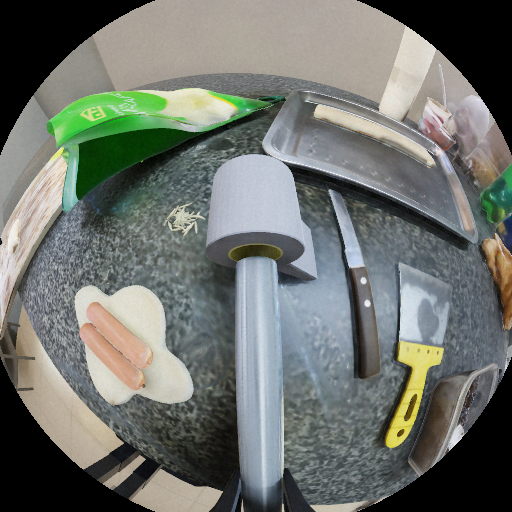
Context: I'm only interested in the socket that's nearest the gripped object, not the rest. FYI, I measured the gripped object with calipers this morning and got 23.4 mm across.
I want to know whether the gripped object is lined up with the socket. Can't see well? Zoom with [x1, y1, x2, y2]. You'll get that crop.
[150, 220, 400, 470]
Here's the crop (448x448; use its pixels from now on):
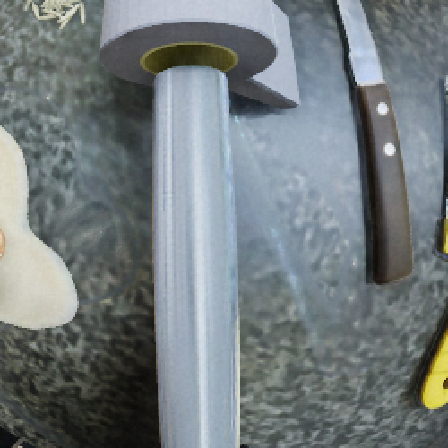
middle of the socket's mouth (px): [189, 62]
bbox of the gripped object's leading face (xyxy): [154, 64, 227, 93]
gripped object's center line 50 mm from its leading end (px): [194, 242]
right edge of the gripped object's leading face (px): [227, 79]
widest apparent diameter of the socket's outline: 90 px
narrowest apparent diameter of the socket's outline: 33 px
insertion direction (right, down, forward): [-0.03, -0.93, 0.36]
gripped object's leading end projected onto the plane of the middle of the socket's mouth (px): [190, 66]

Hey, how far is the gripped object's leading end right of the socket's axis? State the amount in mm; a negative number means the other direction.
0

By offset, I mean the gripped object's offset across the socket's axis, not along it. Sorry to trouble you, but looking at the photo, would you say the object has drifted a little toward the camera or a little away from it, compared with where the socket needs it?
away

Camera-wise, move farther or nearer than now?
Nearer

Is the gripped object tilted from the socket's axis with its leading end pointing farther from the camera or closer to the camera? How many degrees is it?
farther, 5°
